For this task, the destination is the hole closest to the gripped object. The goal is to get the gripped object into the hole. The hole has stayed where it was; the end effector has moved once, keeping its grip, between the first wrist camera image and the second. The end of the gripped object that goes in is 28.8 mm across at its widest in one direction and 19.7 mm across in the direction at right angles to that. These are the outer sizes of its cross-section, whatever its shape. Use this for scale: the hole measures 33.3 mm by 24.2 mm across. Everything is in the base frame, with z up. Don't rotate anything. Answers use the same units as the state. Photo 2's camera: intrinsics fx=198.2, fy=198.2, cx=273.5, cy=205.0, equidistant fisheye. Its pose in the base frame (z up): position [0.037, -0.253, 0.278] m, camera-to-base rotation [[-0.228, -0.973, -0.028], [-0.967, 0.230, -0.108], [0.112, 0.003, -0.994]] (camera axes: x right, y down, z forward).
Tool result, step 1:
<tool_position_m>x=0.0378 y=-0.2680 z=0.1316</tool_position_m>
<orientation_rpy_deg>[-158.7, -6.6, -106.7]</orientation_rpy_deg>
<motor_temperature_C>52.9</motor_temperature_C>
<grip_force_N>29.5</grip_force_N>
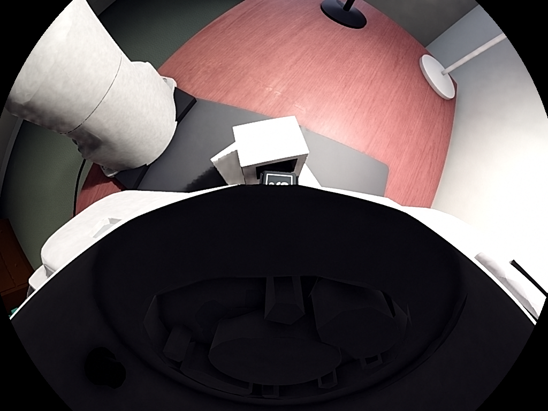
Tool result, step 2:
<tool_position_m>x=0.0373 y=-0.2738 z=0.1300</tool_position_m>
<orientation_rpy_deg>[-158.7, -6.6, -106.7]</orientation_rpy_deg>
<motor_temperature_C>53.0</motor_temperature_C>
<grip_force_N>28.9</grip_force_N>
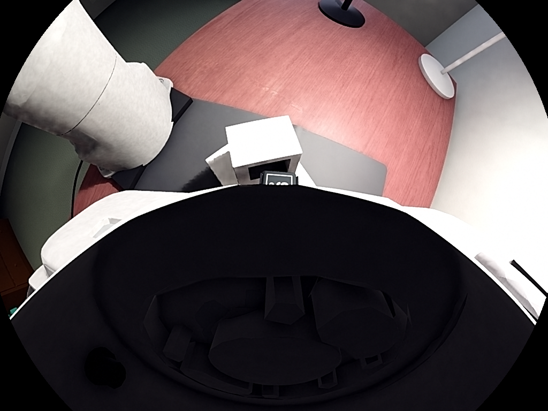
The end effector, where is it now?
x=0.0373 y=-0.2738 z=0.1300

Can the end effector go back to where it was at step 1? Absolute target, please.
x=0.0378 y=-0.2680 z=0.1316

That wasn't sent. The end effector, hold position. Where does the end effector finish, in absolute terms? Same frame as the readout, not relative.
x=0.0373 y=-0.2738 z=0.1300
